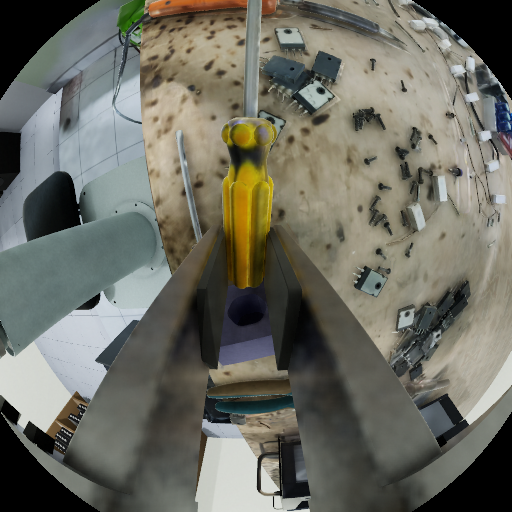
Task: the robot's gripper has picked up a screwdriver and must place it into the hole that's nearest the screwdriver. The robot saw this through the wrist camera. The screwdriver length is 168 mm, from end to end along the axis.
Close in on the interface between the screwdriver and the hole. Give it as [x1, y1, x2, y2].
[140, 110, 420, 390]
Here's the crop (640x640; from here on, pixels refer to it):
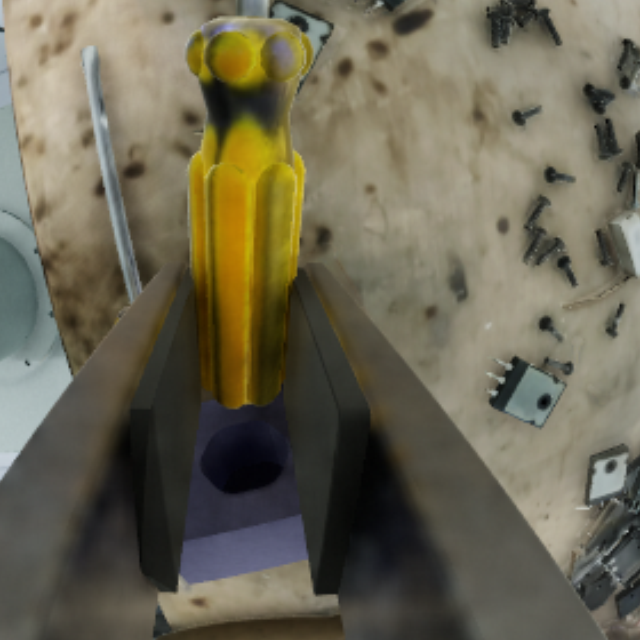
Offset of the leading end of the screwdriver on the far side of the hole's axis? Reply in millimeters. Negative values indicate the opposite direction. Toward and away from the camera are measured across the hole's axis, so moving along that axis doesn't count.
9.4
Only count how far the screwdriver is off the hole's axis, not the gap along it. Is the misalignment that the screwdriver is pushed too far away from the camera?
Yes
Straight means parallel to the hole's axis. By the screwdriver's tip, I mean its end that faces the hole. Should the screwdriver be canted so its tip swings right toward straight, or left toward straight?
Right
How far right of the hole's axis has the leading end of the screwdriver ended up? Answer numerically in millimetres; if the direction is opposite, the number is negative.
4.4
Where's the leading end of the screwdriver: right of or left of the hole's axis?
right
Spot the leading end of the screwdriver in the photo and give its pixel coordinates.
(242, 385)
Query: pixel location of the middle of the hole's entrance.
(244, 455)
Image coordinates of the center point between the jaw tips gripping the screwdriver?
(244, 334)
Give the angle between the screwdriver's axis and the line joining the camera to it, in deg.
46
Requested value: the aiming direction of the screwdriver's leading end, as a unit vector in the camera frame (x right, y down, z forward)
[-0.04, 0.79, 0.61]
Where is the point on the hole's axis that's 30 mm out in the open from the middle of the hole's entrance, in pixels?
(206, 348)
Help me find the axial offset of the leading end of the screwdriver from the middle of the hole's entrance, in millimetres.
10.8
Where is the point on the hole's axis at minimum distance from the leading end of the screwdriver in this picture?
(232, 422)
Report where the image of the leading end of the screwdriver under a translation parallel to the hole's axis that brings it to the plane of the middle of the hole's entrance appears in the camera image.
(253, 418)
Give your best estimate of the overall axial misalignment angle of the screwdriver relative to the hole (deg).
13
